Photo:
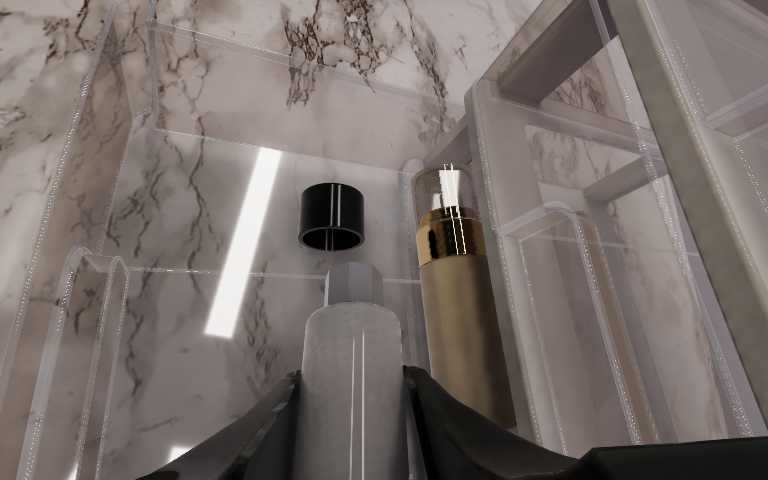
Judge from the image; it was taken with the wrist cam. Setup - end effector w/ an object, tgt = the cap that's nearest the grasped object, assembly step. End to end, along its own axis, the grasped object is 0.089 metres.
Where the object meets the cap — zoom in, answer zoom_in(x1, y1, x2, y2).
zoom_in(180, 140, 520, 480)
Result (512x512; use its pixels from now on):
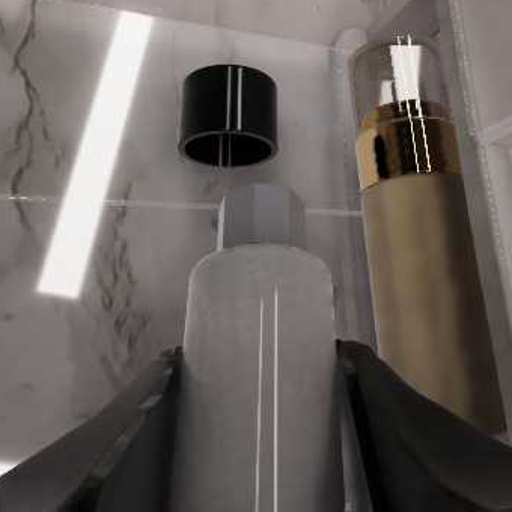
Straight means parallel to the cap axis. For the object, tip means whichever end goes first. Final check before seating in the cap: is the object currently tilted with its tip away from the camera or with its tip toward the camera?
It is tilted with its tip 15° away from the camera.
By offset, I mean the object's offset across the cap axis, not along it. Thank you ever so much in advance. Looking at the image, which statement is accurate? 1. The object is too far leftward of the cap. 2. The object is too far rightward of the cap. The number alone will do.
2
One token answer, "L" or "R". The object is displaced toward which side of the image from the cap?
R
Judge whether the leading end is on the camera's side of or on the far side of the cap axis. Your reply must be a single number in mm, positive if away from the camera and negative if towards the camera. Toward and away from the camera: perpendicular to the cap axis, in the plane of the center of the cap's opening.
-4
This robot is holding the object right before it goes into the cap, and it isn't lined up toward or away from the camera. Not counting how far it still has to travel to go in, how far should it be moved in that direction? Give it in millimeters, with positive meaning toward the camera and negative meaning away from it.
-4 mm
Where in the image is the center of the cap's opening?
(228, 150)
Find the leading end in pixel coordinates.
(262, 206)
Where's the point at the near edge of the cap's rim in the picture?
(227, 133)
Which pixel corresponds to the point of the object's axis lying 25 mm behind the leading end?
(260, 295)
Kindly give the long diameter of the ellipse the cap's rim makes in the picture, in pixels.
88
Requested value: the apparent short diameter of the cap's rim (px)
33
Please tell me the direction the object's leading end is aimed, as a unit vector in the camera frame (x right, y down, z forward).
[-0.03, -0.80, 0.60]
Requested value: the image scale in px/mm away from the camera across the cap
1.4
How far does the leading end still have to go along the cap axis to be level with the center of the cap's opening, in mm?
17 mm
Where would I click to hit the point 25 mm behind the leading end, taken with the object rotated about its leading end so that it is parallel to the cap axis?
(262, 303)
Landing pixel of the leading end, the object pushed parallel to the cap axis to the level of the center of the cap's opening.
(261, 145)
